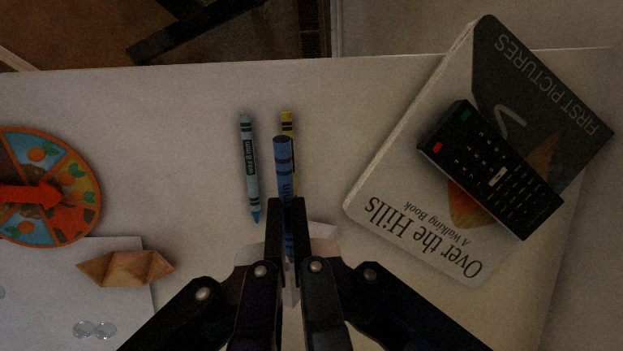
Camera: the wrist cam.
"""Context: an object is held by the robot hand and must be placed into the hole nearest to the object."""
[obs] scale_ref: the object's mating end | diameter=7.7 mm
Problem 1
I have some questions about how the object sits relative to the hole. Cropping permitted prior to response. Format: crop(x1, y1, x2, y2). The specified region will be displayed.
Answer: crop(250, 210, 350, 310)
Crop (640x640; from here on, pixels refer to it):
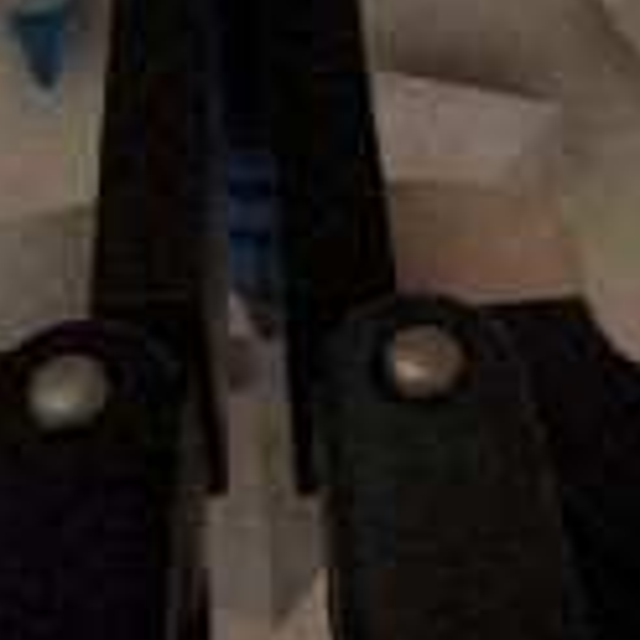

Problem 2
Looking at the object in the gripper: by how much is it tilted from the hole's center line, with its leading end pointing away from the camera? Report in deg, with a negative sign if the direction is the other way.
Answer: 19

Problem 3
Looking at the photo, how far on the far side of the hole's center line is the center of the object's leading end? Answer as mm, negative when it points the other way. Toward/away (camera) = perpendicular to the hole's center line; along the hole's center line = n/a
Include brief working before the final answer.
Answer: Leading end at [269, 333], hole at [222, 365]
Gap along the axis ≈ 2.8 mm
Pushed straight in, it lands at [271, 357]
Its miss has a component of 1.4 px further from the camera
Scale that way ≈ 6.27 px/mm
Offset = 1.4 / 6.27 = 0.2 mm
Answer: 0.2

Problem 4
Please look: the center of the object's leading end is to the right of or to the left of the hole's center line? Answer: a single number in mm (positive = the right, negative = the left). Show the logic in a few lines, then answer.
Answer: Leading end at [269, 333], hole at [222, 365]
Gap along the axis ≈ 2.8 mm
Pushed straight in, it lands at [271, 357]
Its miss has a component of 49.5 px to the right
Scale that way ≈ 10.18 px/mm
Offset = 49.5 / 10.18 = 4.9 mm
Answer: 4.9

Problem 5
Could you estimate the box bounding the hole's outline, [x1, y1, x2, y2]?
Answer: [176, 337, 268, 395]

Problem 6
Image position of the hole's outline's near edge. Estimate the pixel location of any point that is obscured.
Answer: [225, 394]

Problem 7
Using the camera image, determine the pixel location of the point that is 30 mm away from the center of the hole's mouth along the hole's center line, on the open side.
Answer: [195, 93]

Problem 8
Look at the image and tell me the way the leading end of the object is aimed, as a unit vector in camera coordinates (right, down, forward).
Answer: [0.01, 0.82, 0.57]

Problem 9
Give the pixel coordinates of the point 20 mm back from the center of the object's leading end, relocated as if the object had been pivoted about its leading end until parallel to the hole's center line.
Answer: [253, 154]

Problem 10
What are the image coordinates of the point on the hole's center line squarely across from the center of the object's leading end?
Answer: [220, 341]
